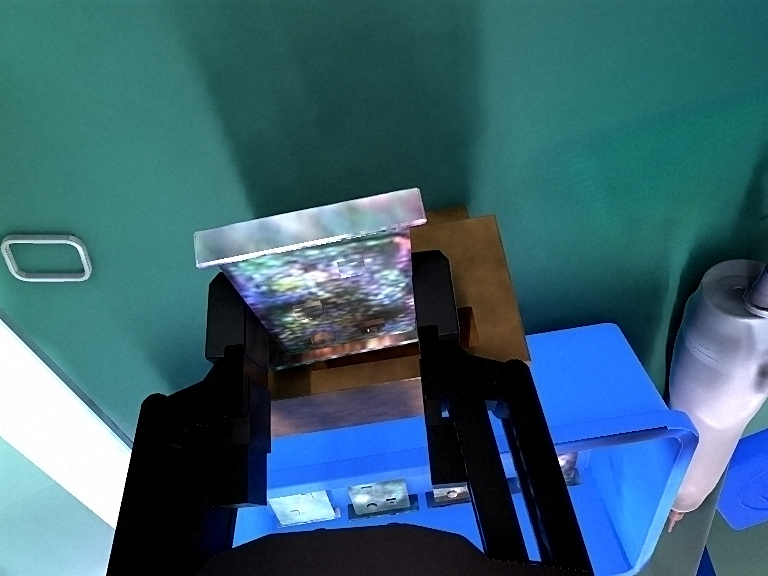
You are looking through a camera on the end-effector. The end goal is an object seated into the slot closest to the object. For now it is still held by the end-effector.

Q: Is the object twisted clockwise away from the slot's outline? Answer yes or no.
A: No
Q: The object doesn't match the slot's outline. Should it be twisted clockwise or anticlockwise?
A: clockwise
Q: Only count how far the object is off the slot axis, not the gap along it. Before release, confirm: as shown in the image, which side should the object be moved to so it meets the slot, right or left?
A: Right
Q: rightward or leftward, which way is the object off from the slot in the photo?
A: leftward
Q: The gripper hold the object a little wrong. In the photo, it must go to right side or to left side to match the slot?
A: Right side
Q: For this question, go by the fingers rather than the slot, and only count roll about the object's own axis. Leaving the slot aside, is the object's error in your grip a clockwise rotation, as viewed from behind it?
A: No
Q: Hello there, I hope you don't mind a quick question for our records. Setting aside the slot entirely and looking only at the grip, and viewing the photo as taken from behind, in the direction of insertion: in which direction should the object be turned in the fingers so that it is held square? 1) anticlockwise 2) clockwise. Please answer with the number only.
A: 2
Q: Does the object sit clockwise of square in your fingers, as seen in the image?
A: No
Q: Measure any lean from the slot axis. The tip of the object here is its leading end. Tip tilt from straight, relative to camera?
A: 4° away from the camera.
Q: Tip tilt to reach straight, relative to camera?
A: 4° toward the camera.
